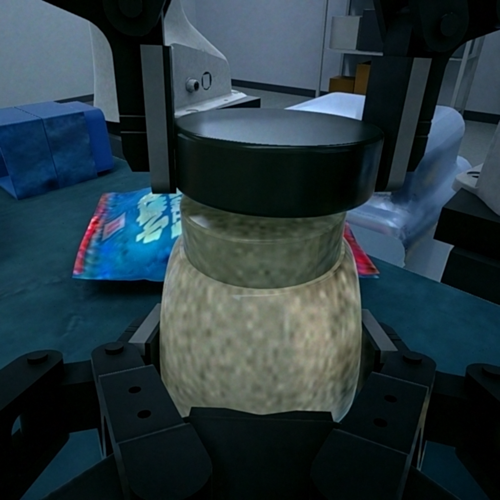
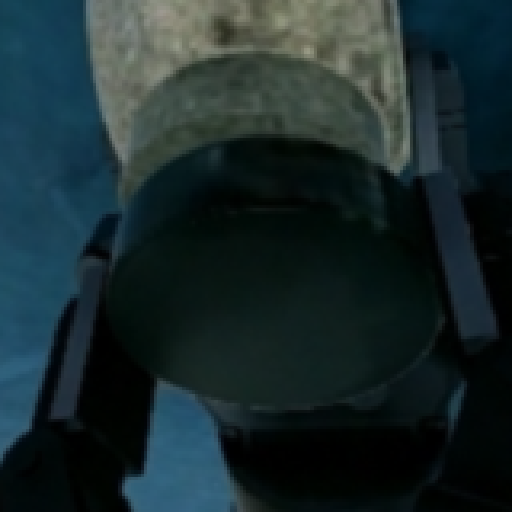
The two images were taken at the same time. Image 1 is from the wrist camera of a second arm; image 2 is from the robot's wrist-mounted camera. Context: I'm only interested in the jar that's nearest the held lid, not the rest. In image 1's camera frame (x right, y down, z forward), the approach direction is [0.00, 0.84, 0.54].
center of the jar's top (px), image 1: (262, 198)
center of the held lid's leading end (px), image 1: (273, 181)
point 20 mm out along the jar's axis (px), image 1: (264, 137)
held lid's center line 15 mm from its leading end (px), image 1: (276, 132)
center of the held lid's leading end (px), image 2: (271, 250)
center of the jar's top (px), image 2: (253, 211)
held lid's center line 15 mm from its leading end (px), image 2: (271, 311)
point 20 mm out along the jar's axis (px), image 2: (249, 294)
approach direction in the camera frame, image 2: [0.07, -0.74, 0.67]
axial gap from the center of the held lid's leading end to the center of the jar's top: 7 mm
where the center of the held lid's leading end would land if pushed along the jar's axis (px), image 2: (271, 221)
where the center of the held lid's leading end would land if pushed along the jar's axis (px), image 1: (272, 203)

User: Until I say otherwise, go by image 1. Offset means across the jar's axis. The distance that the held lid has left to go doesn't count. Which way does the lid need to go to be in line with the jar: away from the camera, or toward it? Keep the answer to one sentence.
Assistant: It needs to go away from the camera.

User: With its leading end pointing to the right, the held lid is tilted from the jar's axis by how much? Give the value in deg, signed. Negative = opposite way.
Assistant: -1.7

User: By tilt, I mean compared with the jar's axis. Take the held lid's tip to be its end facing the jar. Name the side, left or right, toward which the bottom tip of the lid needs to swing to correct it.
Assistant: right

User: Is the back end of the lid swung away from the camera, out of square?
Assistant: Yes

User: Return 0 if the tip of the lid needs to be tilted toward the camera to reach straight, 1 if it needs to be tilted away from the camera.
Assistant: 1
